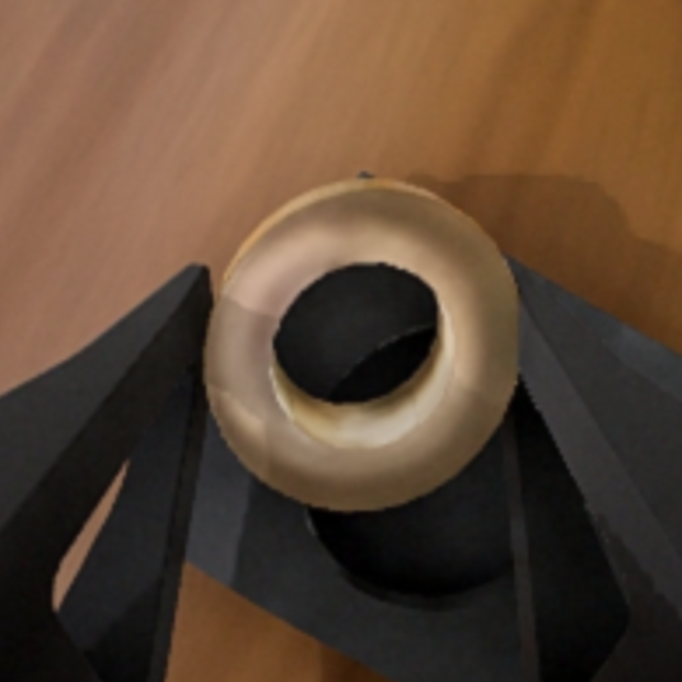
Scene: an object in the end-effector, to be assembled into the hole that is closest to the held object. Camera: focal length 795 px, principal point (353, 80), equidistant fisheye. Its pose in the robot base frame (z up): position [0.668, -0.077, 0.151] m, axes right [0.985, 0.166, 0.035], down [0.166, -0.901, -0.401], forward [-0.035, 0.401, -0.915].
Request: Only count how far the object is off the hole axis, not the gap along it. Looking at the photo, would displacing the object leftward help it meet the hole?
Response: No
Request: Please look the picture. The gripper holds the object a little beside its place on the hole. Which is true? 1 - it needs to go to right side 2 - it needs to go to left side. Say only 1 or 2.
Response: 1
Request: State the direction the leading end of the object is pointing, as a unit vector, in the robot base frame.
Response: [0.00, 0.34, -0.94]
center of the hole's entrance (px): (452, 466)
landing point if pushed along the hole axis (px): (351, 332)
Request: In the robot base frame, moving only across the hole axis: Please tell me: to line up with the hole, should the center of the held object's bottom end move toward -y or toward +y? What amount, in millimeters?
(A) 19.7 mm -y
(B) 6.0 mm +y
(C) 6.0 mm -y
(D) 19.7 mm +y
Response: A
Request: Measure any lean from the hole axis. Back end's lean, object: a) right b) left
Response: b
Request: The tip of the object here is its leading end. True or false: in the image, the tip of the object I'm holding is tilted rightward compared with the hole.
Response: True
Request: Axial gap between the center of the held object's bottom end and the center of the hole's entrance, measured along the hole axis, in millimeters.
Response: Can't tell exactly when looking along the axis: roughly 3 to 18 mm. A look from the side would help.
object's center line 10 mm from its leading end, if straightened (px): (356, 318)
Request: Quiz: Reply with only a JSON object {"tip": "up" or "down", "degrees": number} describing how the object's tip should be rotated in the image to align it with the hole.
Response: {"tip": "down", "degrees": 20}
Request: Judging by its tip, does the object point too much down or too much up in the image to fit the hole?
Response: up
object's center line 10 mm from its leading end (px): (351, 342)
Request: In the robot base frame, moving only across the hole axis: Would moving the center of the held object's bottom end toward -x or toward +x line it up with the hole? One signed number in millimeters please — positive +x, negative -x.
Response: 20.1
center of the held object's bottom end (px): (353, 325)
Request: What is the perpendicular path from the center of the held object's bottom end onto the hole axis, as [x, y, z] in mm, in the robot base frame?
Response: [20.1, -19.7, 0.0]
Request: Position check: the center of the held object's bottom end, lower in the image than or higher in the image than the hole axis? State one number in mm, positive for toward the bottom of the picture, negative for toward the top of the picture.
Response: -22.7
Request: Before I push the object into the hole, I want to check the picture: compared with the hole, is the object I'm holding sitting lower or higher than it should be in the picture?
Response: higher
